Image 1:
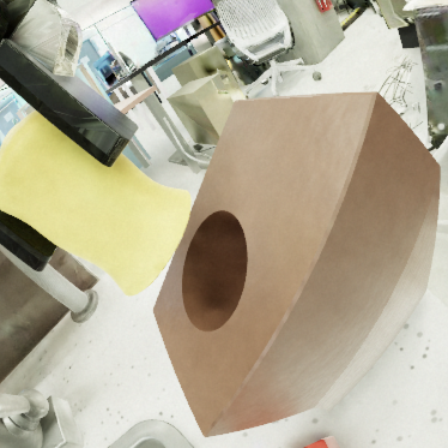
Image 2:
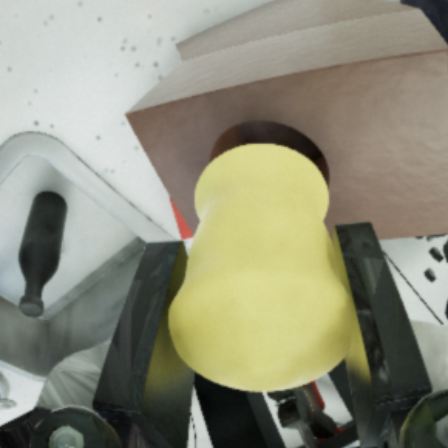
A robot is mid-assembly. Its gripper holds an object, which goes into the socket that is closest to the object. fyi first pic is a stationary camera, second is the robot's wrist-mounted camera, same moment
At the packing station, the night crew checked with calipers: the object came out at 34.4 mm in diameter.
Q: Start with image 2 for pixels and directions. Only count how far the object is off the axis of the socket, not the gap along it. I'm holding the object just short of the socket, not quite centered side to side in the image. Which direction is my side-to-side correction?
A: Leftward.
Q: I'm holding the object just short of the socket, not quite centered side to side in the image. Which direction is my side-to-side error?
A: Rightward.
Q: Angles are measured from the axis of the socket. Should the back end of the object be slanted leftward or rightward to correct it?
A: It should be slanted leftward.
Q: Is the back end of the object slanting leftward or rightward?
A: It slants rightward.
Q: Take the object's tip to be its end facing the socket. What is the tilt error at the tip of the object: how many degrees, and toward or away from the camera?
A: 12° away from the camera
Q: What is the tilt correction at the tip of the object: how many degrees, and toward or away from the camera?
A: 12° toward the camera
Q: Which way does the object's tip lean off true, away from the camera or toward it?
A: Away
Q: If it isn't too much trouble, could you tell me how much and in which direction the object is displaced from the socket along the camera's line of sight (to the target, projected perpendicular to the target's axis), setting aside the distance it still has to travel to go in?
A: 5.1 mm toward the camera
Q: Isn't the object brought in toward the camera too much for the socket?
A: Yes
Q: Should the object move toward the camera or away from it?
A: away
